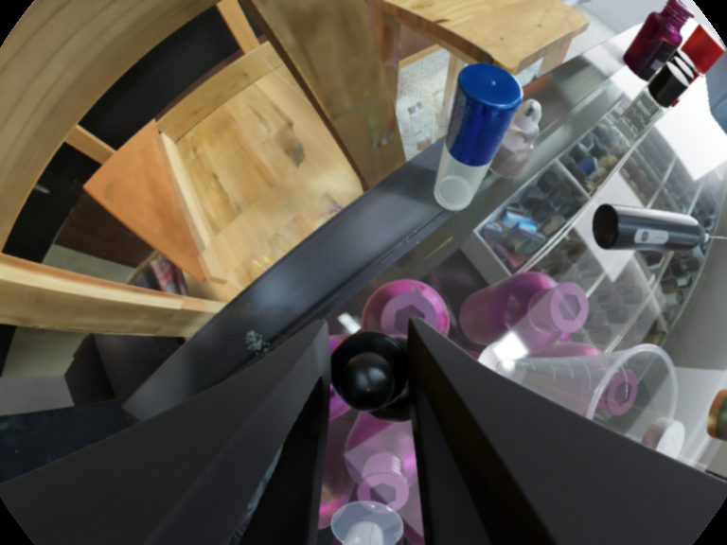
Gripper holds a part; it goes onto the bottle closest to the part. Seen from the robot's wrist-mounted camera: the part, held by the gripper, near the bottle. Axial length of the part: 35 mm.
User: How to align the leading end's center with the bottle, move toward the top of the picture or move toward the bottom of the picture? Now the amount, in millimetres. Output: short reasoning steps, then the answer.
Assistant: Leading end at (370, 365), bottle at (395, 394)
Gap along the axis ≈ 3.3 mm
Pushed straight on, it lands at (371, 363)
Its miss has a component of 31.0 px toward the top of the picture
Scale that way ≈ 3.04 px/mm
Offset = 31.0 / 3.04 = 10.2 mm
Answer: down, 10.2 mm

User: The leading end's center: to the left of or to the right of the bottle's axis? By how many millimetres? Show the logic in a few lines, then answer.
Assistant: Leading end at (370, 365), bottle at (395, 394)
Gap along the axis ≈ 3.3 mm
Pushed straight on, it lands at (371, 363)
Its miss has a component of 24.0 px to the left
Scale that way ≈ 3.16 px/mm
Offset = 24.0 / 3.16 = 7.6 mm
Answer: left, 7.6 mm

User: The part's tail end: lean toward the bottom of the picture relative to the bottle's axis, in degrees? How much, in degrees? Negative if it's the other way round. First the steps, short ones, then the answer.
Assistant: Leading end at (370, 365)
30 mm back along its center line: (366, 385)
If it were straight, that would be at (356, 384)
The difference has a component of 0.7 px toward the bottom of the picture
At about 4.65 px/mm, that's 0.7 / 4.65 = 0.2 mm
Its tail end leans asin(0.2 / 30) = 0° that way
Answer: 0

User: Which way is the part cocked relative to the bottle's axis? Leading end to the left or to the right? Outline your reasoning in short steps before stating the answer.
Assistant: Leading end at (370, 365)
30 mm back along its center line: (366, 385)
If it were straight, that would be at (356, 384)
The difference has a component of 9.5 px to the right
At about 4.83 px/mm, that's 9.5 / 4.83 = 2.0 mm
Its tail end leans asin(2.0 / 30) = 4° that way, so its leading end points to the left
Answer: left
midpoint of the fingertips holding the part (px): (368, 338)
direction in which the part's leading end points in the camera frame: [0.05, 0.17, 0.98]
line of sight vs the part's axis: 8°
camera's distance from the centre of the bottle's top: 9.6 cm
